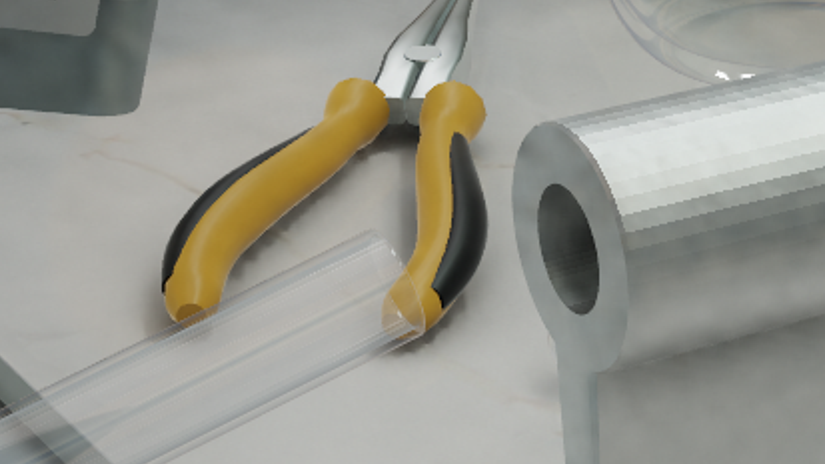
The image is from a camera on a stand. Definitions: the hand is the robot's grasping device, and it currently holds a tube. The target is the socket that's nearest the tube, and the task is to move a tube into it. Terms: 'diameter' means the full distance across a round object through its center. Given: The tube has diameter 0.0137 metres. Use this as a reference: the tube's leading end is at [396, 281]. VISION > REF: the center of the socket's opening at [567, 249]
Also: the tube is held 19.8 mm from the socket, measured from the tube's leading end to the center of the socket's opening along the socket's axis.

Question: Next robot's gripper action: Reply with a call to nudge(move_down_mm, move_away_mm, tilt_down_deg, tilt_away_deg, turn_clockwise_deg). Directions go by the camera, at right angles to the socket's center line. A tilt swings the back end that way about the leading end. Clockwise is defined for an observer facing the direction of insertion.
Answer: nudge(1.1, -5.2, -12, -5, 0)
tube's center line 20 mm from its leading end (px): [244, 357]
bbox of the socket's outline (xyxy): [537, 183, 599, 315]
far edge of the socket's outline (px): [542, 255]
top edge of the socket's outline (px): [551, 184]
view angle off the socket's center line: 66.1°
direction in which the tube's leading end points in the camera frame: [0.85, -0.44, 0.30]
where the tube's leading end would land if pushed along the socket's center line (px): [548, 244]
